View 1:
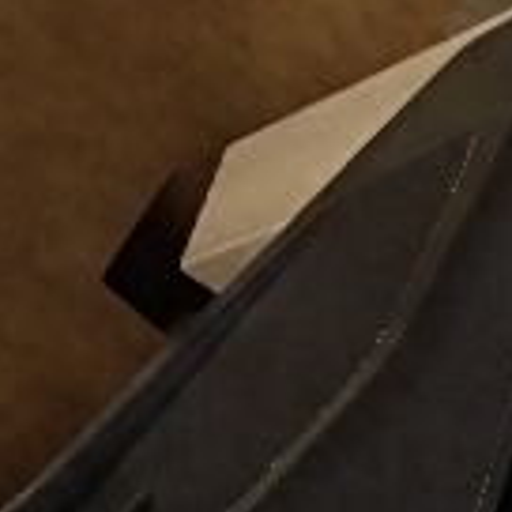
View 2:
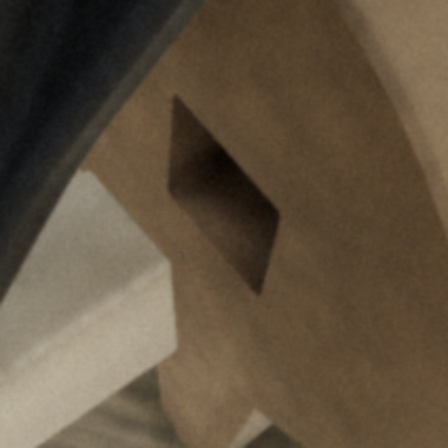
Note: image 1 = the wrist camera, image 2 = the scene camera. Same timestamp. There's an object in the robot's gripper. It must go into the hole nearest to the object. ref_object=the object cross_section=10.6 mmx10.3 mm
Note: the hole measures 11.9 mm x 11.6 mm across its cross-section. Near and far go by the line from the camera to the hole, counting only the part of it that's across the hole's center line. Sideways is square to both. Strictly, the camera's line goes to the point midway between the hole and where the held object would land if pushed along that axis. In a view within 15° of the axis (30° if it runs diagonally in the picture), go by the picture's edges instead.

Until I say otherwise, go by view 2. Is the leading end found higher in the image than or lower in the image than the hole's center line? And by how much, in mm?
Higher, 0.4 mm
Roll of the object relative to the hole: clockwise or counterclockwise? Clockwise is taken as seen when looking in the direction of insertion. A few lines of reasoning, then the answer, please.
Across its leading end, its midline runs from (97, 217) to (176, 309)
Matched to the hole, that would run from (96, 209) to (176, 316)
So it's rolled about 11° counterclockwise
So: Counterclockwise
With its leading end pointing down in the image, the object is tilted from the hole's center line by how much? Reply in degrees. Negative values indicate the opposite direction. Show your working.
Leading end at (135, 262)
10 mm back along its center line: (25, 338)
If it were straight, that would be at (31, 346)
The difference has a component of 9.8 px up in the image
At about 14.22 px/mm, that's 9.8 / 14.22 = 0.7 mm
Its rear end leans asin(0.7 / 10) = 4° that way, so its leading end points down in the image
So: +4
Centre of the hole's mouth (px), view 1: (198, 269)
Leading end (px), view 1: (259, 242)
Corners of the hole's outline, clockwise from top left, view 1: (177, 161), (292, 259), (220, 380), (98, 280)
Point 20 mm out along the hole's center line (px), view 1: (348, 188)
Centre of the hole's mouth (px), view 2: (219, 202)
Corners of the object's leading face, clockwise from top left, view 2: (87, 164), (172, 261), (179, 351), (105, 263)
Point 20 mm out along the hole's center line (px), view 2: (9, 370)
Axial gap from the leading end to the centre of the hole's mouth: 7.6 mm
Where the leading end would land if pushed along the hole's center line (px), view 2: (214, 199)
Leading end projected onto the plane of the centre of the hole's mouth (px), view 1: (206, 270)
